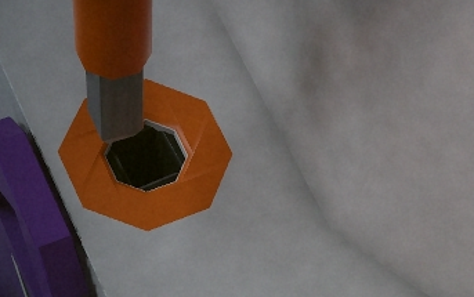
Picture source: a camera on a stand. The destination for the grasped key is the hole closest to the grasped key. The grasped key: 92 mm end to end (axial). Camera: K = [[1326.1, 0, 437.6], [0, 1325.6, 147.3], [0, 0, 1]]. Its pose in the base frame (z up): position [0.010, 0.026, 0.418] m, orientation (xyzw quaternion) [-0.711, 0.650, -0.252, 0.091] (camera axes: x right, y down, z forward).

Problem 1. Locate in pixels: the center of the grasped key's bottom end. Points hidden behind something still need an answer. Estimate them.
(115, 128)
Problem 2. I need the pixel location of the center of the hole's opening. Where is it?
(146, 152)
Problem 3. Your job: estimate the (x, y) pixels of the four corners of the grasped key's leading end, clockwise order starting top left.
(91, 120), (126, 110), (139, 137), (104, 147)
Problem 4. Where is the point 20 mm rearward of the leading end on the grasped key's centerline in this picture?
(114, 59)
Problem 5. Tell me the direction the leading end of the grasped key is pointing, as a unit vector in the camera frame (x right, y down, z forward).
[-0.18, 0.60, 0.78]
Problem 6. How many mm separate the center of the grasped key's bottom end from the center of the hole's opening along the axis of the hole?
18.2 mm
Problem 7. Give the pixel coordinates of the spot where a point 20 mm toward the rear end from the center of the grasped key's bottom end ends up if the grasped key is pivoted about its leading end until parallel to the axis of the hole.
(119, 75)
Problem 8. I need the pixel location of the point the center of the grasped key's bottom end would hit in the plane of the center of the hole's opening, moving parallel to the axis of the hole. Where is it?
(112, 171)
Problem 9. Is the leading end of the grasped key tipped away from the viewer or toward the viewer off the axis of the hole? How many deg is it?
toward, 9°
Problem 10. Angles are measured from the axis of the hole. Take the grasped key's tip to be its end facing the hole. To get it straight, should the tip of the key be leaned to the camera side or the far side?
Lean it 9° to the far side.
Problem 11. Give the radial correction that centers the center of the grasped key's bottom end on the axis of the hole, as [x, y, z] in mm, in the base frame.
[5.2, -6.0, 0.0]
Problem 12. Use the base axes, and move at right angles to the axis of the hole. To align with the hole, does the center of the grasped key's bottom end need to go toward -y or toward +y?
-y
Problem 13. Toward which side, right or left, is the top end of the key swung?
left
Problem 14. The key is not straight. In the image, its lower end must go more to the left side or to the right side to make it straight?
left
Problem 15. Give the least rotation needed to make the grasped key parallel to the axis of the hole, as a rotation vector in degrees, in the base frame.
[4, -9, 0]
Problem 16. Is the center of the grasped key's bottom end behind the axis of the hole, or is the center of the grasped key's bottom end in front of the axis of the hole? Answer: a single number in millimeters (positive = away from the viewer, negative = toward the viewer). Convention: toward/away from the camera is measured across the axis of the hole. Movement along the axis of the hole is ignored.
-4.9
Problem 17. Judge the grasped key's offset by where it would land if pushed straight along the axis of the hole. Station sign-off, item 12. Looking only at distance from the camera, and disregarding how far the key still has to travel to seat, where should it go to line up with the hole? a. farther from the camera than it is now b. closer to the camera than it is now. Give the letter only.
a
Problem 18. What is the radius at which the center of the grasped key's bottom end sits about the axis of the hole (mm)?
7.9 mm
